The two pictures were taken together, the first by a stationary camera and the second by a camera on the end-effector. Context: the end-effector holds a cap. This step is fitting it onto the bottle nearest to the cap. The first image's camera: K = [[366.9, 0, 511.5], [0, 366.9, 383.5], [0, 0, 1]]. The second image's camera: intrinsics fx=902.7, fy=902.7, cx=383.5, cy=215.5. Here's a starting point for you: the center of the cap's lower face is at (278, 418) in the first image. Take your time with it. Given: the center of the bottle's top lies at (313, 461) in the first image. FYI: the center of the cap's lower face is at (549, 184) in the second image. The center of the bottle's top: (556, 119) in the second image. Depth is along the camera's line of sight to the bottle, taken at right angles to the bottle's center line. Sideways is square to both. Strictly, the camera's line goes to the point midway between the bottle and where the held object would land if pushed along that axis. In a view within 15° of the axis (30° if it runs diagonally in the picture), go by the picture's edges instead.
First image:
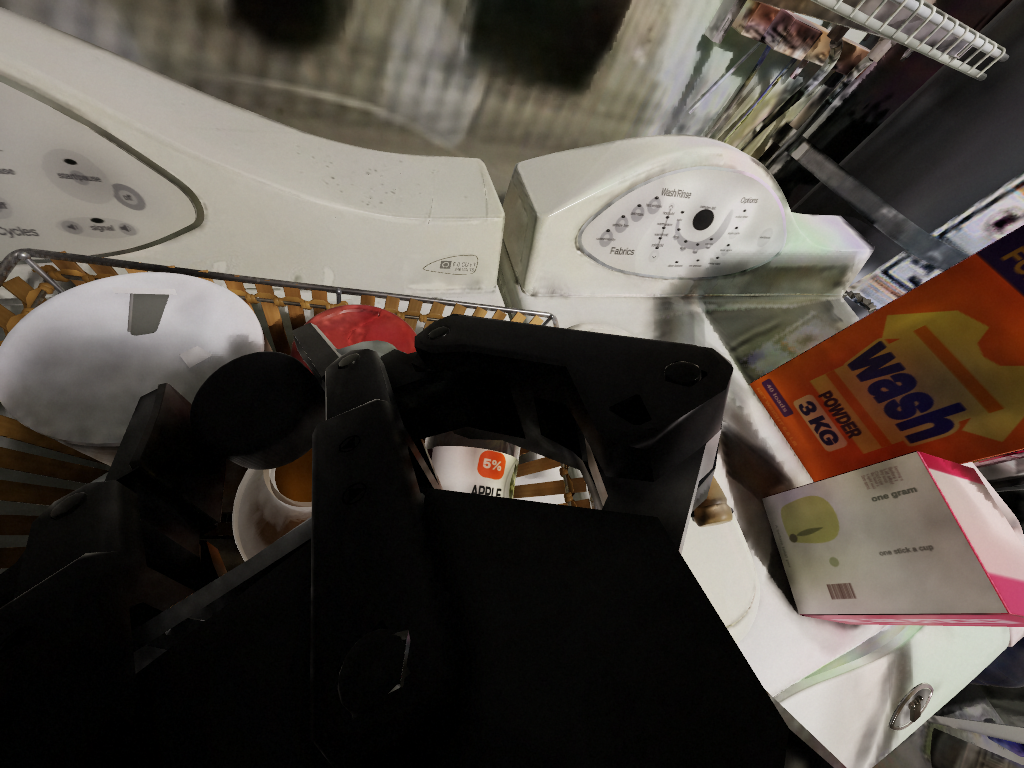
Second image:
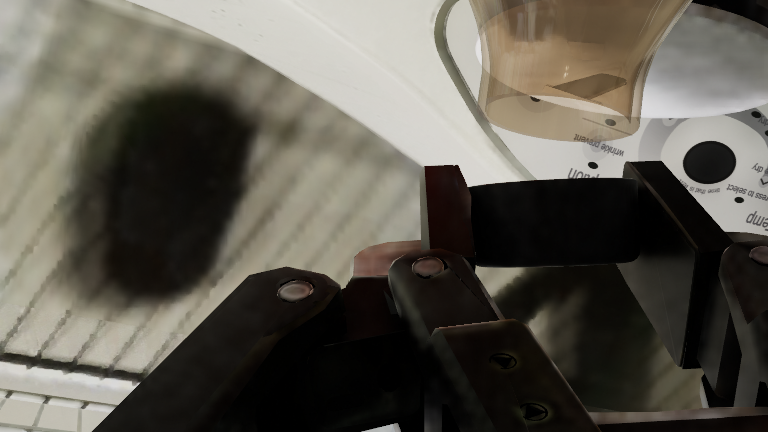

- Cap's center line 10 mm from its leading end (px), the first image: (258, 403)
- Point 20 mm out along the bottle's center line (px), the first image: (302, 436)
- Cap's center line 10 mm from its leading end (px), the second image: (551, 241)
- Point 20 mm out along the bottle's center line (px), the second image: (538, 240)
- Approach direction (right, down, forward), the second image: [0.18, -0.97, 0.15]
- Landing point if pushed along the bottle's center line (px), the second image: (555, 142)
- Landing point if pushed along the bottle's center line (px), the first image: (283, 428)
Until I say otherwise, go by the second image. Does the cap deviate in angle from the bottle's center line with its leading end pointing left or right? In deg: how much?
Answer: Left, 11 degrees
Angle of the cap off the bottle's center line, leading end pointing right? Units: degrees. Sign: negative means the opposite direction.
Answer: -11
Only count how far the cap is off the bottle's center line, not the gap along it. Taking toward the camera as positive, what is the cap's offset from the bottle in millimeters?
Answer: -14.1 mm
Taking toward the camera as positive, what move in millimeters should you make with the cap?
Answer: 14.1 mm
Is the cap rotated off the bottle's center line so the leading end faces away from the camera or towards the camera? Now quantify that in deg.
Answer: Towards, 9 degrees
